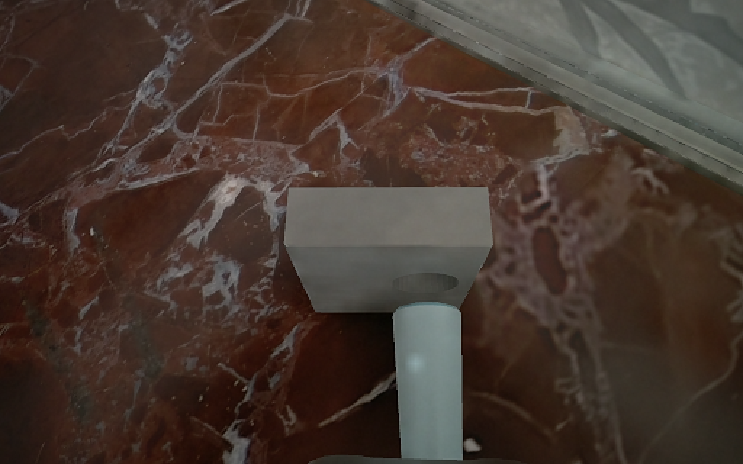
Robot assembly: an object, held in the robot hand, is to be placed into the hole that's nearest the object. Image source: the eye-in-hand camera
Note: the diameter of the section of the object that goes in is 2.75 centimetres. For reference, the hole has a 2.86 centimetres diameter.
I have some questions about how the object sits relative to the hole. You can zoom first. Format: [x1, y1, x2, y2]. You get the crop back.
[290, 214, 540, 464]
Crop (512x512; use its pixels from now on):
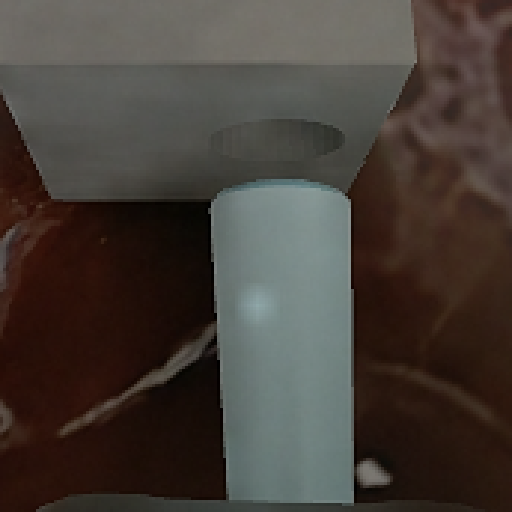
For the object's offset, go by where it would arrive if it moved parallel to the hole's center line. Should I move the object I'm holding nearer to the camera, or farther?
I should move it farther.
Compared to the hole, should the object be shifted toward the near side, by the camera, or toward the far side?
Toward the far side, 6.0 mm.
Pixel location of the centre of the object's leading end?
(279, 192)
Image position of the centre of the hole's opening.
(276, 141)
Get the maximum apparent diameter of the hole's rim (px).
137 px
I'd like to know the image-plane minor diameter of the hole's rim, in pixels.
42 px
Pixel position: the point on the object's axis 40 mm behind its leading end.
(287, 403)
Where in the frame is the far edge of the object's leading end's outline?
(280, 210)
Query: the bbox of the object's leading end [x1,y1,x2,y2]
[216, 172, 344, 210]
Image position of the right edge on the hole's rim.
(346, 139)
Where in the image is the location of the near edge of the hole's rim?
(275, 119)
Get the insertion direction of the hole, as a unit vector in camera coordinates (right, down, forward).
[0.01, -0.91, 0.40]
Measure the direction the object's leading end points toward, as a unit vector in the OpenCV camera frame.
[0.01, -0.90, 0.44]
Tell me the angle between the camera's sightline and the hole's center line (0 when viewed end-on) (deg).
72 deg
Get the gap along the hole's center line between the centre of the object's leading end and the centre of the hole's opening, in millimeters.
12.6 mm
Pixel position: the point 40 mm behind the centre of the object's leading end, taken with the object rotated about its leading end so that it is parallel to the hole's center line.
(287, 404)
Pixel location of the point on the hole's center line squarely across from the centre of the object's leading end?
(279, 200)
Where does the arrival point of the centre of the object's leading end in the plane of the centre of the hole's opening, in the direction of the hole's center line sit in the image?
(277, 132)
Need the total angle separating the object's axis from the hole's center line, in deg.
2 deg
